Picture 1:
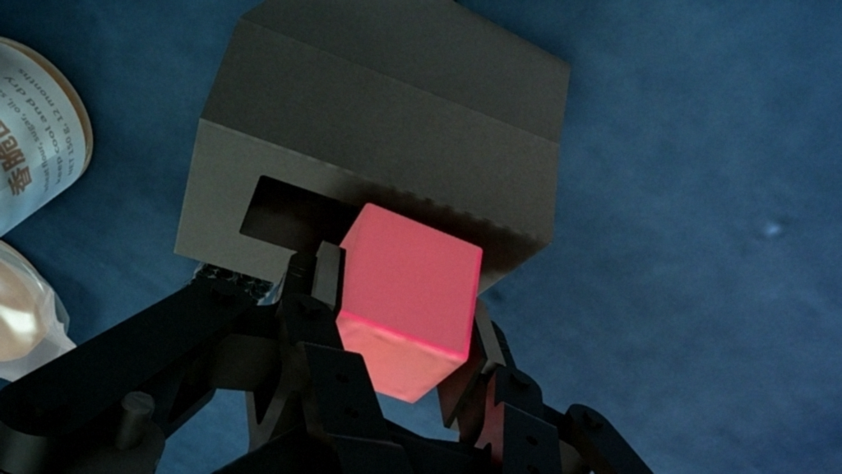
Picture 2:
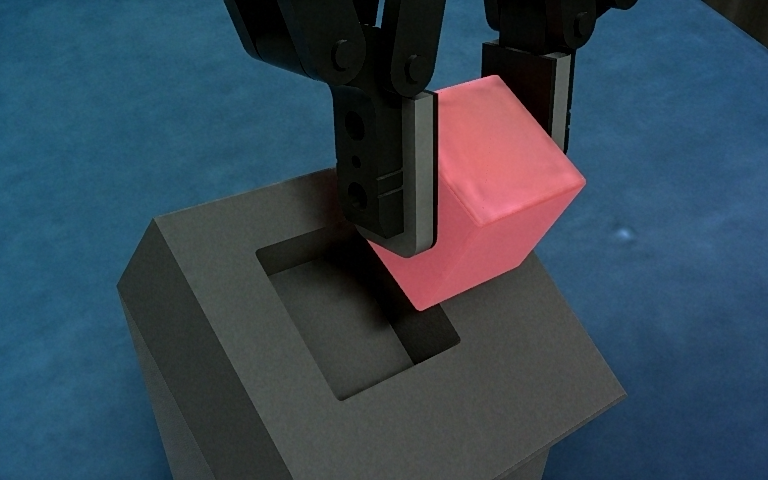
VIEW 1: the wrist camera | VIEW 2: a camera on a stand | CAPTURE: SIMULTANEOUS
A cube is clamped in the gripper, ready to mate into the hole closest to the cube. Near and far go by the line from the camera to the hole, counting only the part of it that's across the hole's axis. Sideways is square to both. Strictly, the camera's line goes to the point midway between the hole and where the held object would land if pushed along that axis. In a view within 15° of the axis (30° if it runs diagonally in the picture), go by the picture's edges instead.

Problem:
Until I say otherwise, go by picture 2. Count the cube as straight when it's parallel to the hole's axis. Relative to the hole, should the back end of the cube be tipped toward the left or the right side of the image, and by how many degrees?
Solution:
Toward the right side, 8 degrees
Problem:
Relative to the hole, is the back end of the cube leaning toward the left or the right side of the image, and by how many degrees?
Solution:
Toward the left side, 8 degrees
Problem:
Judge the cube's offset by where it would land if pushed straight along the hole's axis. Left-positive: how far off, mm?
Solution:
-0.8 mm
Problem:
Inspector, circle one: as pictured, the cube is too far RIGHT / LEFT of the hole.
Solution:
Right
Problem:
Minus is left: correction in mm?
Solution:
-0.8 mm
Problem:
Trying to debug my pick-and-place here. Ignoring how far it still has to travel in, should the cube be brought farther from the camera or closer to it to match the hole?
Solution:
Closer
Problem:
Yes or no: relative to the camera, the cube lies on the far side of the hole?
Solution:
Yes
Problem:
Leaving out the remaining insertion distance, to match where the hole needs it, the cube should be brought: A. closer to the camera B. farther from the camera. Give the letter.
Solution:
A
